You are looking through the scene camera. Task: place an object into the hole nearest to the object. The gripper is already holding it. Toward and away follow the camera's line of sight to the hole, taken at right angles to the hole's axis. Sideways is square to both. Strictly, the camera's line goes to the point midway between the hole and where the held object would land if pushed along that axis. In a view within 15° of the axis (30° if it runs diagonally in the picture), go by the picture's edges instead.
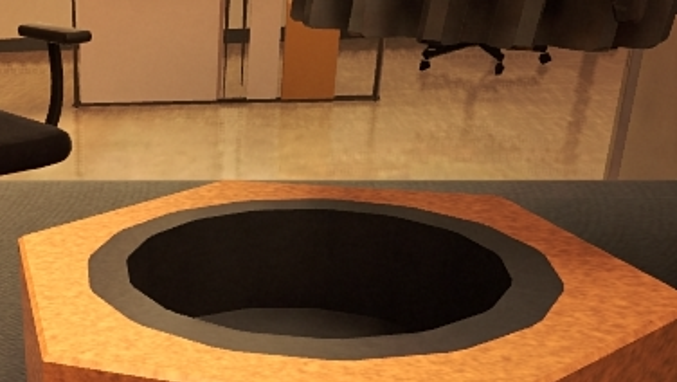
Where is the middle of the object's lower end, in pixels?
x=465, y=28
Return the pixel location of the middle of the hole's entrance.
x=307, y=262
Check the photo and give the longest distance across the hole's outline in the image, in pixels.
385 px
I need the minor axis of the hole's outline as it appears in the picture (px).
129 px
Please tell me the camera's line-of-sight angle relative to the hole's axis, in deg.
70°
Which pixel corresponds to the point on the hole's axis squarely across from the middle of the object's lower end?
x=325, y=60
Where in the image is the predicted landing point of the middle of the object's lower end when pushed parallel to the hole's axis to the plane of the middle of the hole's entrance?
x=437, y=214
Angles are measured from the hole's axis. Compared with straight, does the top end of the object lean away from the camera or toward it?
away
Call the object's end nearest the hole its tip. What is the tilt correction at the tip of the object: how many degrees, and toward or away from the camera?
2° away from the camera
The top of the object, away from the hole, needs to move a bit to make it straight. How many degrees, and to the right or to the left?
5° to the left
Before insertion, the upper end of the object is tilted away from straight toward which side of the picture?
Right
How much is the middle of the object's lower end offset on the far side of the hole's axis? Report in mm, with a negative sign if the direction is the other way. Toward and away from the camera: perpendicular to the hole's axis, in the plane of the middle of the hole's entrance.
21.8
